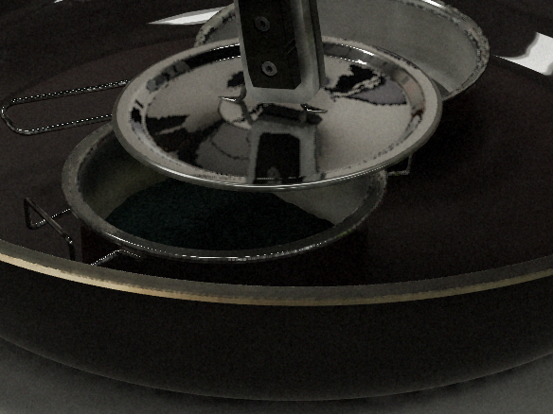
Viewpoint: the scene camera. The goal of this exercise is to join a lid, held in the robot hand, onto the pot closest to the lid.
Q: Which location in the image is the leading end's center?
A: (277, 116)
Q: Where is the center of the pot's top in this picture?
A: (224, 174)
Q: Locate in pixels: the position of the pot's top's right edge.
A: (389, 173)
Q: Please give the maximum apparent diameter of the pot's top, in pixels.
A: 327 px
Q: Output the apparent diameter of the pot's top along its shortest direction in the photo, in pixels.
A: 160 px
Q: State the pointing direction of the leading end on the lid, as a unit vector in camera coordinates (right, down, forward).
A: [0.05, 0.87, 0.49]
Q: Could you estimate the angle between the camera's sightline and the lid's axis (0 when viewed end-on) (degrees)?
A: 62°
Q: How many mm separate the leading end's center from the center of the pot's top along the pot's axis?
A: 20.1 mm
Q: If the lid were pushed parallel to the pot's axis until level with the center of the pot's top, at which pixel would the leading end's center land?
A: (276, 174)
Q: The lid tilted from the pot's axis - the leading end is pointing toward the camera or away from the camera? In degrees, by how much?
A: Toward, 1°
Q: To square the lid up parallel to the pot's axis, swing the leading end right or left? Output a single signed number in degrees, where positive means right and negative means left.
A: -2
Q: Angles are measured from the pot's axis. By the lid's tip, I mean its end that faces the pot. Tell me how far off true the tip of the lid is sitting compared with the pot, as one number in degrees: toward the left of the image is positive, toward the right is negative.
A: -2°
